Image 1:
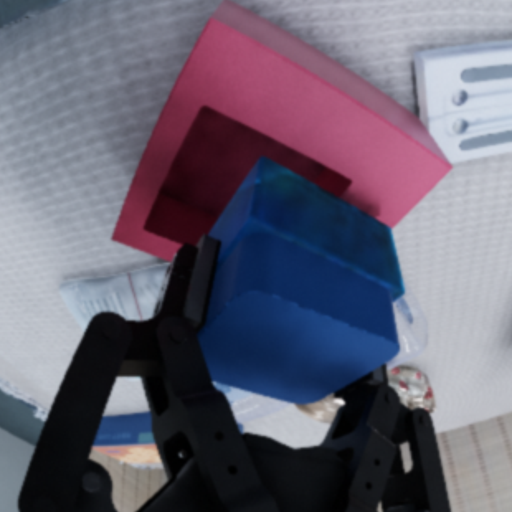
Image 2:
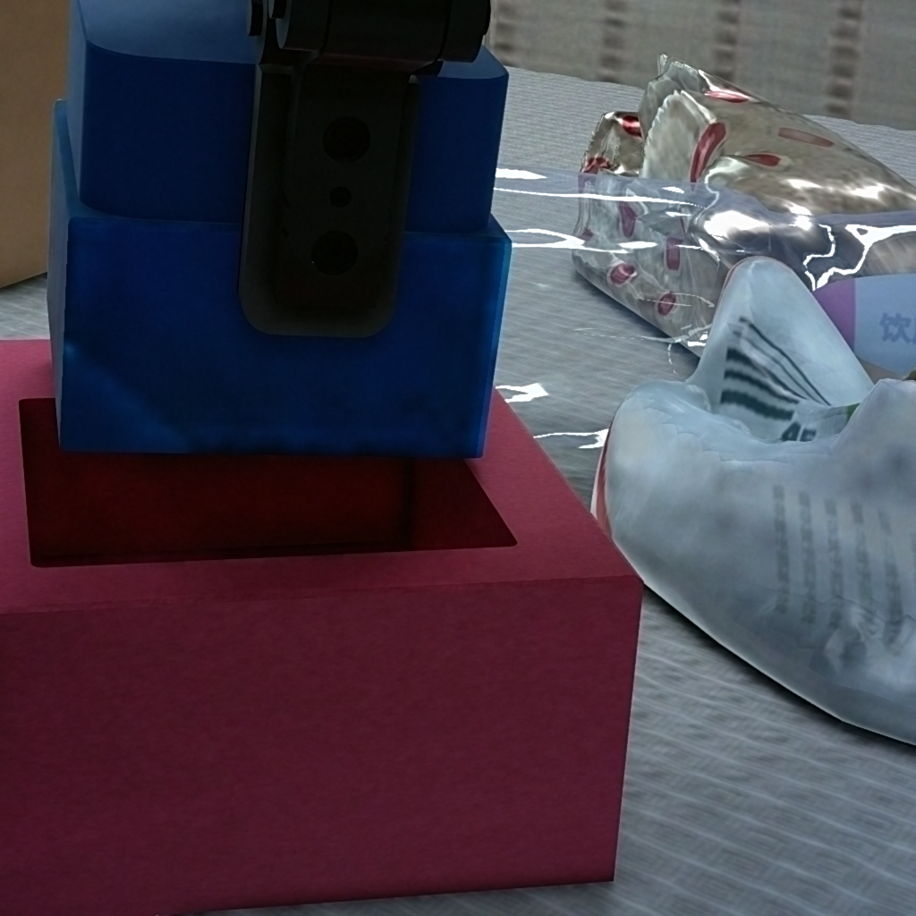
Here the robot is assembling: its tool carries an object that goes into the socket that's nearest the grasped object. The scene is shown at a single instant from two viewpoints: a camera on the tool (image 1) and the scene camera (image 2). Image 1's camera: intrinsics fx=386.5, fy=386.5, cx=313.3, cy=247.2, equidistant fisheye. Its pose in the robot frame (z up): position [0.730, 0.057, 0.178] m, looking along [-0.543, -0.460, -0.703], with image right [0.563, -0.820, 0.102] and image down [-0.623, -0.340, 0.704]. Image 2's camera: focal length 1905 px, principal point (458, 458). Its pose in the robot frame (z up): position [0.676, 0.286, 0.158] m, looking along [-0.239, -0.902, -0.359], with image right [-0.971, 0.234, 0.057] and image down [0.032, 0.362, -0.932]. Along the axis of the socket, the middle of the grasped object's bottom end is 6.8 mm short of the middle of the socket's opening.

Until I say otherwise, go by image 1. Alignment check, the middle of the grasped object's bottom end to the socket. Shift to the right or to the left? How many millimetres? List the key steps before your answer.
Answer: Leading end at (288, 242), socket at (241, 205)
Gap along the axis ≈ 6.8 mm
Pushed straight in, it lands at (287, 232)
Its miss has a component of 46.2 px to the right
Scale that way ≈ 2.29 px/mm
Offset = 46.2 / 2.29 = 20.2 mm
=> left, 20.2 mm
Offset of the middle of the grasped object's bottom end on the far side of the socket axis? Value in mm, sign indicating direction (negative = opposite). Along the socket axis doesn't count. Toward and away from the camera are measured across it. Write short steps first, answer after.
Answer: Image 1: leading end at (288, 242), socket at (241, 205)
Image 2: leading end at (251, 371), socket at (249, 466)
Let g be the gap along the axis, d the offset away from image 1's camera, and s the offset to the right in image 1
s ≈ 20.1 mm
In image 1 it looks 15.1 mm out along the axis: 0.62 g + 0.78 d - 0.08 s = 15.1
In image 2 it looks 15.7 mm out along the axis: 0.93 g + 0.23 d + 0.29 s = 15.7
Solving: g = 6.6 mm, d = 16.2 mm
=> 16.2
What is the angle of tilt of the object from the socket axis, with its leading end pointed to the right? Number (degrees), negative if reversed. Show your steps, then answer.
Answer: Leading end at (288, 242)
50 mm back along its center line: (284, 341)
If it were straight, that would be at (297, 341)
The difference has a component of 12.5 px to the left
At about 2.82 px/mm, that's 12.5 / 2.82 = 4.4 mm
Its rear end leans asin(4.4 / 50) = 5° that way, so its leading end points to the right
=> 5
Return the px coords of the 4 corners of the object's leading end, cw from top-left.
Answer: (261, 154), (392, 228), (308, 304), (193, 256)
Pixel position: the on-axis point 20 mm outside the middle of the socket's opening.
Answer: (239, 237)
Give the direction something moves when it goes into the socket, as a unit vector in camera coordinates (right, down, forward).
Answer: [-0.10, -0.70, 0.70]
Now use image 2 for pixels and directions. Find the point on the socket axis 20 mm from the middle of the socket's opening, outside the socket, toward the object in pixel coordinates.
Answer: (252, 343)
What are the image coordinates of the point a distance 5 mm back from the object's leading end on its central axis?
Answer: (254, 343)
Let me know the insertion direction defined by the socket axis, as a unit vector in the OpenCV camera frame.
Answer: [-0.06, 0.93, 0.36]
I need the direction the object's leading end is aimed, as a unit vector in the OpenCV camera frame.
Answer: [-0.12, 0.90, 0.41]
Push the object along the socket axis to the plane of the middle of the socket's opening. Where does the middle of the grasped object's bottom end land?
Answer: (250, 410)
